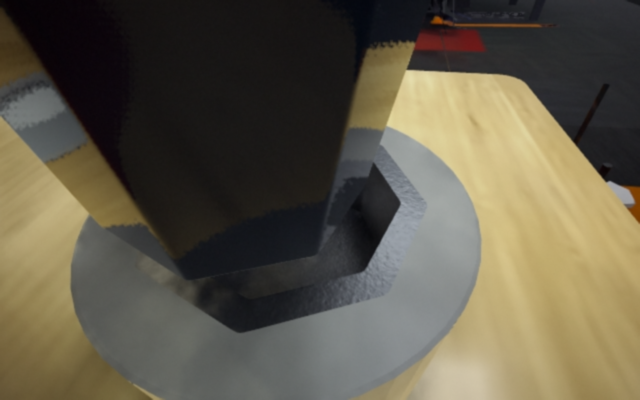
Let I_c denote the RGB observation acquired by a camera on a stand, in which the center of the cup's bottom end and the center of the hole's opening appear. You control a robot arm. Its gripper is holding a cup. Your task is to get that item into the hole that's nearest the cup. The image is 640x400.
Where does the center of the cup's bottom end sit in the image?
(240, 169)
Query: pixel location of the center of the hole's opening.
(283, 193)
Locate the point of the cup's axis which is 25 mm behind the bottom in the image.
(221, 51)
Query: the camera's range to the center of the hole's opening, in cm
8.7 cm
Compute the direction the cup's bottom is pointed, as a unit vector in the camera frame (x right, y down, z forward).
[-0.07, 0.68, 0.73]
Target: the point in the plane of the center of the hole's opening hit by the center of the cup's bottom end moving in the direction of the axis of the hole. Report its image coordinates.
(252, 221)
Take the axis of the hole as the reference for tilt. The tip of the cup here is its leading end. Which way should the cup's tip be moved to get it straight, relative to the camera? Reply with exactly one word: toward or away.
toward
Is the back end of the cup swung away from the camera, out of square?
No
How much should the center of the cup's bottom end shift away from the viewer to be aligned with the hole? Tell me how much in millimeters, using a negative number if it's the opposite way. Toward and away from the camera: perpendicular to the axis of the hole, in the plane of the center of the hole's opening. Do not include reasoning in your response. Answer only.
8.7
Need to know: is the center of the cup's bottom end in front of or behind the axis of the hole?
in front
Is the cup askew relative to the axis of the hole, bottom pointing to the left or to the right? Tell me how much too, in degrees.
left, 4 deg
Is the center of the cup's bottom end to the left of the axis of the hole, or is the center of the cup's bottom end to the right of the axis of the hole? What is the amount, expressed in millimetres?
left, 9.3 mm
